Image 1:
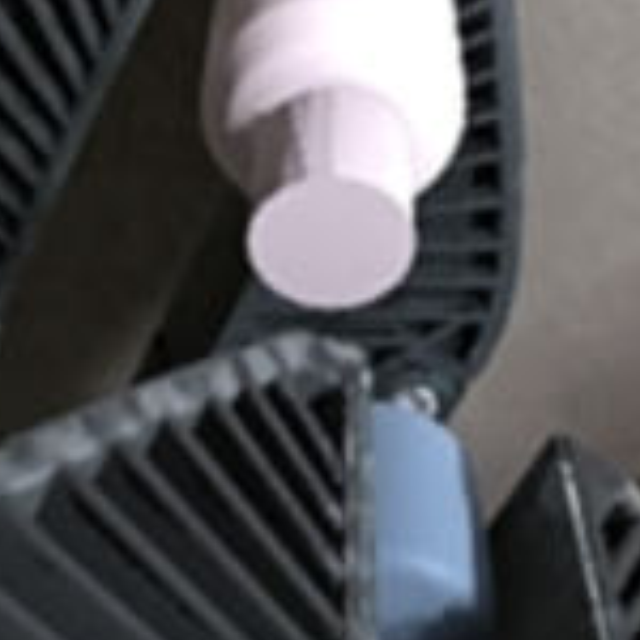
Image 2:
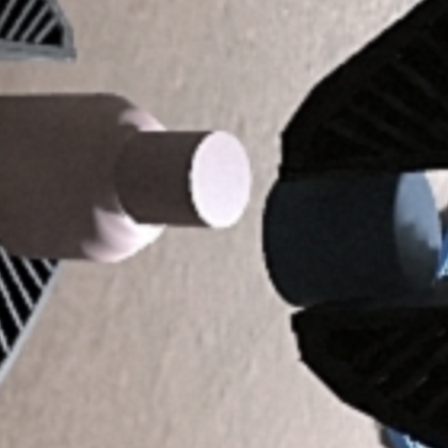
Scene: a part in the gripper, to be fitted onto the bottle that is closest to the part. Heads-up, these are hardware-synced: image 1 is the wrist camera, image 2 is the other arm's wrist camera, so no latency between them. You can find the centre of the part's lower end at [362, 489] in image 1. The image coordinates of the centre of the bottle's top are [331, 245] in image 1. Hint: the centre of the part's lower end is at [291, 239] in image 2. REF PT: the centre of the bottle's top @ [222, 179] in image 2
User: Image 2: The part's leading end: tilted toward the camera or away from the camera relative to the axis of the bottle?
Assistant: toward
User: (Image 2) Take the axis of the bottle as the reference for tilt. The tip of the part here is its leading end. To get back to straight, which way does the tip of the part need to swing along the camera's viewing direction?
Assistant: Away from the camera
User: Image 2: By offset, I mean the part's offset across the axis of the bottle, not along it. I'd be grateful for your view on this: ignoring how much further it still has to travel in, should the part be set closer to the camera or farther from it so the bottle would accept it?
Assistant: farther
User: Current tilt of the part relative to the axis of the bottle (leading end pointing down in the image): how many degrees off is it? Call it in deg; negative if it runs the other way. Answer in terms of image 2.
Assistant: 5
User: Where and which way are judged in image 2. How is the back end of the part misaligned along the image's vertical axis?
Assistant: Tilted up
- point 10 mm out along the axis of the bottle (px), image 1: [330, 343]
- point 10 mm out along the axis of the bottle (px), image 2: [292, 180]
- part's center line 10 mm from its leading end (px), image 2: [375, 234]
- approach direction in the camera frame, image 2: [-0.91, -0.03, 0.41]
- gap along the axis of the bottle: 14 mm
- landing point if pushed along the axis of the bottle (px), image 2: [186, 236]
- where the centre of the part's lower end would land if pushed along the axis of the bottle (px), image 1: [360, 341]
